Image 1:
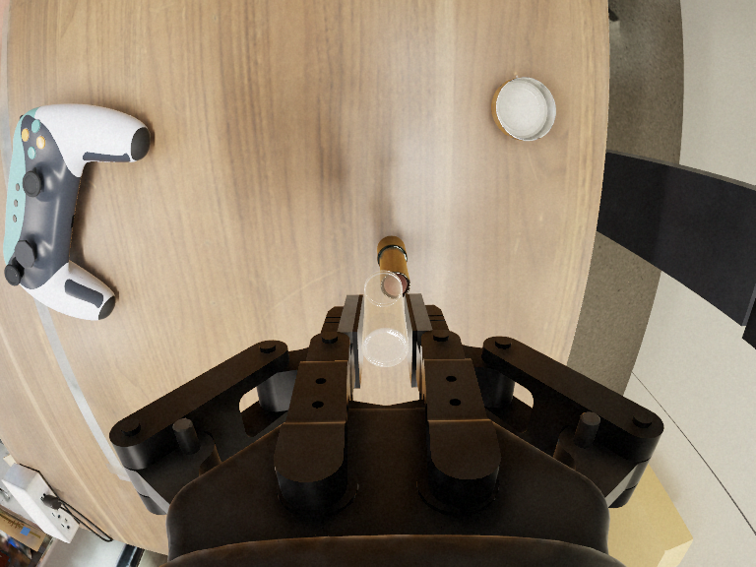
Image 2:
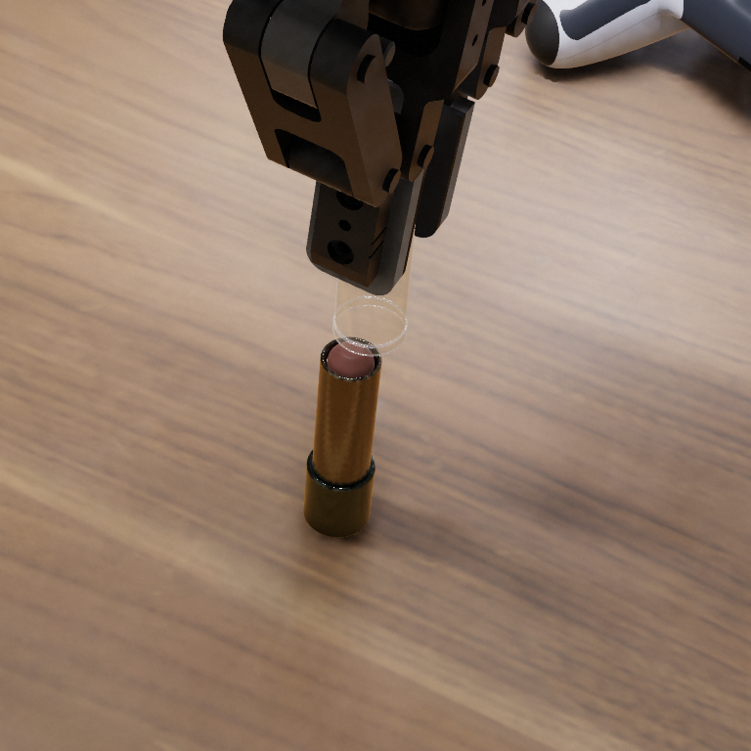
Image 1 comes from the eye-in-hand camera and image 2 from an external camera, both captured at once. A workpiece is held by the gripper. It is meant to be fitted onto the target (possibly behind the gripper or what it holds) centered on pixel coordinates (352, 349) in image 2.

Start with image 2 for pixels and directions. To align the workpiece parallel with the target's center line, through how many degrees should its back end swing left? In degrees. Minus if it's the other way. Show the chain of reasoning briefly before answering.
Leading end at (369, 330)
10 mm back along its center line: (371, 300)
If it were straight, that would be at (372, 300)
The difference has a component of 0.9 px left
At about 4.19 px/mm, that's 0.9 / 4.19 = 0.2 mm
Its back end leans asin(0.2 / 10) = 1° that way, so its leading end points right
Answer: -1
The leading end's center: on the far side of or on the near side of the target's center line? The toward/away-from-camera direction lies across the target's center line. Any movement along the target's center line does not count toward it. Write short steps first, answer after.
Image 2: leading end at (369, 330), target at (352, 349)
Image 1: leading end at (383, 287), target at (395, 288)
Let g be the gap along the axis, d the offset away from image 2's camera, and s the offset to the right in image 2
s ≈ 3.7 mm
In image 2 it looks 4.8 mm out along the axis: 0.71 g + 0.7 d = 4.8
In image 1 it looks -6.0 mm across the axis (right is positive): -0.96 d - 0.29 s = -6.0
Solving: g = 1.7 mm, d = 5.1 mm
Answer: far side
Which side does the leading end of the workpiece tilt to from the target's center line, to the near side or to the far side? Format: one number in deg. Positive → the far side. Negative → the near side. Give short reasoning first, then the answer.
If it were straight, the workpiece would be seen about 46° from end-on
It's seen about 47° from end-on
Its back end leans 47 - 46 = 1° to the far side, so its leading end points to the near side
Answer: -1
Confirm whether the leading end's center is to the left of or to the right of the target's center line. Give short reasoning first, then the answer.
Leading end at (369, 330), target at (352, 349)
Gap along the axis ≈ 1.8 mm
Pushed straight on, it lands at (369, 335)
Its miss has a component of 15.4 px right
Scale that way ≈ 4.12 px/mm
Offset = 15.4 / 4.12 = 3.7 mm
Answer: right
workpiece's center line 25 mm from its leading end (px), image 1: (384, 312)
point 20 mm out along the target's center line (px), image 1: (398, 306)
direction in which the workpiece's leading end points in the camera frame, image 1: [0.00, -0.42, 0.91]
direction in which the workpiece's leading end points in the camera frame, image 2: [-0.06, 0.71, 0.71]
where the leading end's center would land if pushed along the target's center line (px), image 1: (383, 285)
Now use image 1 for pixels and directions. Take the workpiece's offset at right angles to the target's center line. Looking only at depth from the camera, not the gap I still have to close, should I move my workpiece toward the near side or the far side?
Toward the far side.
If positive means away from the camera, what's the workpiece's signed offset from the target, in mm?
-1.9 mm
